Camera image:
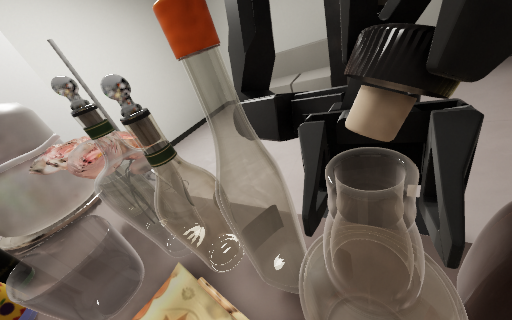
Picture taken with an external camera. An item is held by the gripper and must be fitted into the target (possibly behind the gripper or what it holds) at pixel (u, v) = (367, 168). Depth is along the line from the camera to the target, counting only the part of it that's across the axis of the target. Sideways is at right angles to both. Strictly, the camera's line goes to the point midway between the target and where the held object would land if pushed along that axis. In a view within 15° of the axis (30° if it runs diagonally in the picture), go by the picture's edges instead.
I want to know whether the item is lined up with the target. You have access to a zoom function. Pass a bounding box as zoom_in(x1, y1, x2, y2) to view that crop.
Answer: zoom_in(282, 0, 512, 230)
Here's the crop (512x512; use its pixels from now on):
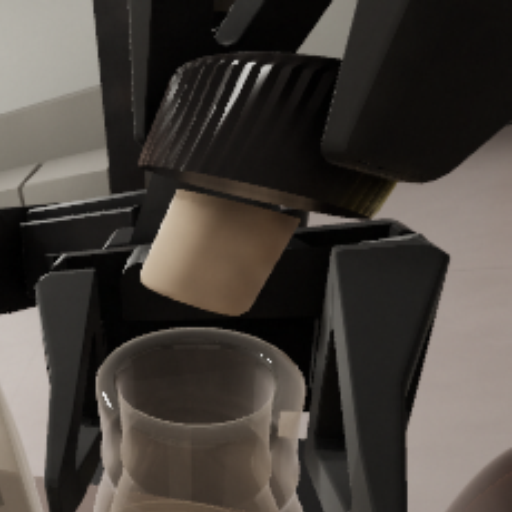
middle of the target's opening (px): (189, 375)
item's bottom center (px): (189, 296)
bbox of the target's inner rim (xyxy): [115, 336, 275, 423]
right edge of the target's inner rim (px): (275, 376)
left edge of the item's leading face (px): (137, 279)
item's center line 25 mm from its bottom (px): (283, 110)
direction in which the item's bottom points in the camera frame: [-0.23, 0.88, 0.42]
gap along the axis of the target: 14.9 mm
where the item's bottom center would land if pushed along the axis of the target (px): (189, 374)
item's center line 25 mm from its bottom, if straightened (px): (187, 114)

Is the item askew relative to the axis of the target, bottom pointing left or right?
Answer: left

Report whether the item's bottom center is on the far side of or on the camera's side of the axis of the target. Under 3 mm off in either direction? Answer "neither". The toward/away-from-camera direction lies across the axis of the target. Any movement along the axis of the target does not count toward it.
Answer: neither

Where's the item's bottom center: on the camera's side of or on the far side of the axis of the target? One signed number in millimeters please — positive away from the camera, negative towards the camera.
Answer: +0.1

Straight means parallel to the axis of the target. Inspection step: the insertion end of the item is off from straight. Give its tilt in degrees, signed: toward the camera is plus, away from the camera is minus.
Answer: 20°

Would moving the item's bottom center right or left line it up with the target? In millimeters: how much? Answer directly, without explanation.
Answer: left, 0.1 mm
